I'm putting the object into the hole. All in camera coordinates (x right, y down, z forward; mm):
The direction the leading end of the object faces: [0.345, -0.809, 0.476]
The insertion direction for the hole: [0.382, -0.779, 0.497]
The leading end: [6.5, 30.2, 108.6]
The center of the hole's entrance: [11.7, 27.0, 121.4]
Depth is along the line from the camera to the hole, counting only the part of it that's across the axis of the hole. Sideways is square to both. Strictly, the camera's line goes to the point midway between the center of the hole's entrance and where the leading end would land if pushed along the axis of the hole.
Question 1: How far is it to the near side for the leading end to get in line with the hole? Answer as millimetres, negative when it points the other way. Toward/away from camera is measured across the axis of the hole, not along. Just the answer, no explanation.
-9.0

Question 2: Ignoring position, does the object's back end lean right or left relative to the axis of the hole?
right

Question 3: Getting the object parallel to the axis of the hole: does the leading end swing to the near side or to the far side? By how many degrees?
far side, 1.8 deg

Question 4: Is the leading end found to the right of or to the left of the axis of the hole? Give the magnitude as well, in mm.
left, 1.6 mm
